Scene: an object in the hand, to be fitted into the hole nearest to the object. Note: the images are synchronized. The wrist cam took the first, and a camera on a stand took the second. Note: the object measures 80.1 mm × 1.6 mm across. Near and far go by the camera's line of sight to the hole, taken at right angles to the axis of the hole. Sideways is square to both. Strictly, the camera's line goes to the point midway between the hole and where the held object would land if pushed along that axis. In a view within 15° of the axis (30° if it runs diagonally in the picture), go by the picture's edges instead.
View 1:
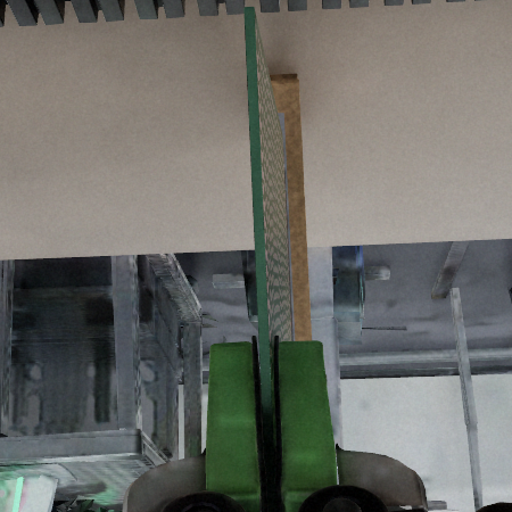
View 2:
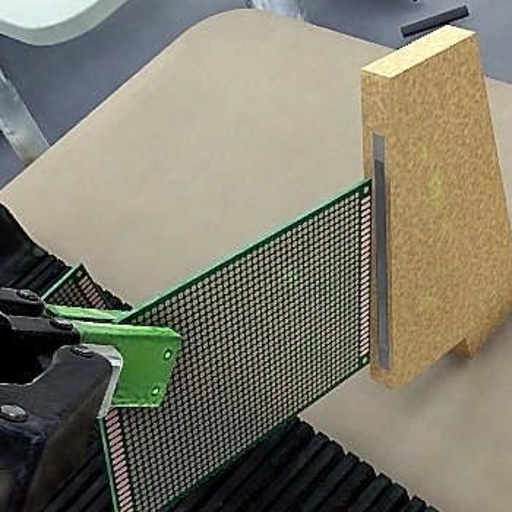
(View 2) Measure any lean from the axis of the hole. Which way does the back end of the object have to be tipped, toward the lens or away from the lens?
Away from the lens

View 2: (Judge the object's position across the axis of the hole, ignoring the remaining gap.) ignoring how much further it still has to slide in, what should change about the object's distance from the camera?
make it closer

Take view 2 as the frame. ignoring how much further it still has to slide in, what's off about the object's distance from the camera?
it's too far

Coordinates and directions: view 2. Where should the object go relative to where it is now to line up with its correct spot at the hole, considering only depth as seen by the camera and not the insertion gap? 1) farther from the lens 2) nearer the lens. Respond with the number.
2

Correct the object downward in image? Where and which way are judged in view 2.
No

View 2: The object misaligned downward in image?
Yes

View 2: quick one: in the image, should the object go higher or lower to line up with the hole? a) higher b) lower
a
